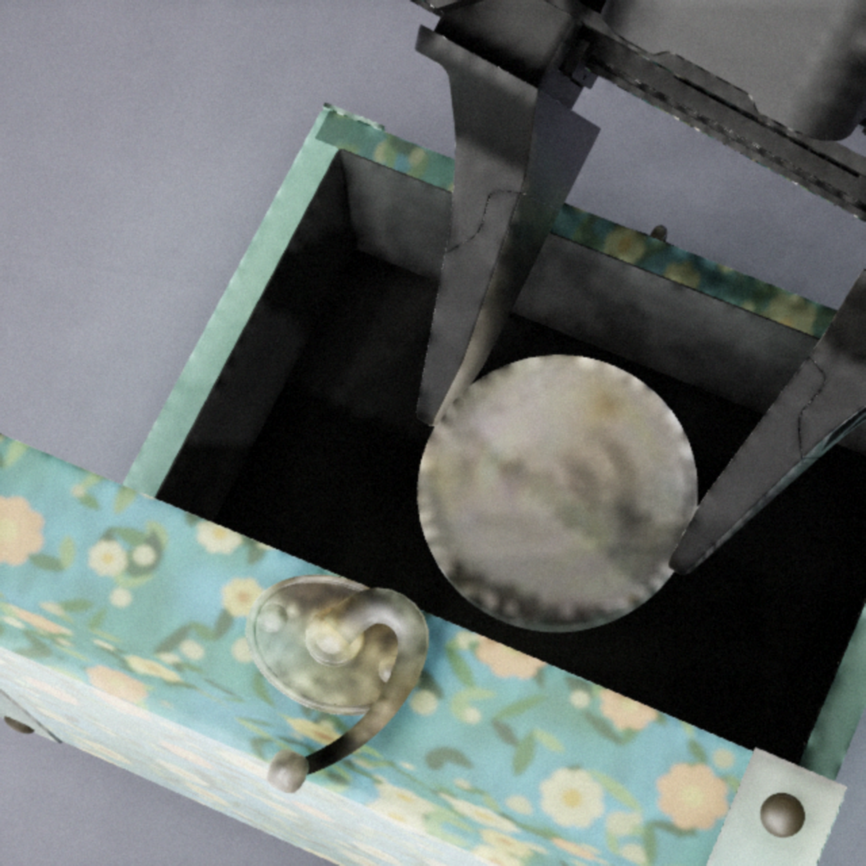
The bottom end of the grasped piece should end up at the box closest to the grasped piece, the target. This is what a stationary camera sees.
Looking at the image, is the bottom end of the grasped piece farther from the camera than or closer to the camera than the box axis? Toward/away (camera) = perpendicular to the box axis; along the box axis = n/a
closer
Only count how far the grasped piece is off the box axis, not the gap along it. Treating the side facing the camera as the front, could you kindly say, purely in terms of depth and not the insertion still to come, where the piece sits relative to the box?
In front of it
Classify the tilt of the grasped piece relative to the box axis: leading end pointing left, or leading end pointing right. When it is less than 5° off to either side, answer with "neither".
neither
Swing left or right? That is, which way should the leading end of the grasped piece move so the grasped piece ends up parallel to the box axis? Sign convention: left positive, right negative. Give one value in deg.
4
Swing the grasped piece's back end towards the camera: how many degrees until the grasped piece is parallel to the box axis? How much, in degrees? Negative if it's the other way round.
-5
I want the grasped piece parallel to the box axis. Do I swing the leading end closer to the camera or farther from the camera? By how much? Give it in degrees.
5° closer
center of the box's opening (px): (541, 473)
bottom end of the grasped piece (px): (558, 498)
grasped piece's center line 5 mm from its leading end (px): (557, 492)
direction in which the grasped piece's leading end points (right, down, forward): [0.10, 0.28, 0.95]
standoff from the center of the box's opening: 8.4 mm
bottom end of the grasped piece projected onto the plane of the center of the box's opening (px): (558, 511)
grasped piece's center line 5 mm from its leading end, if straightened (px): (558, 489)
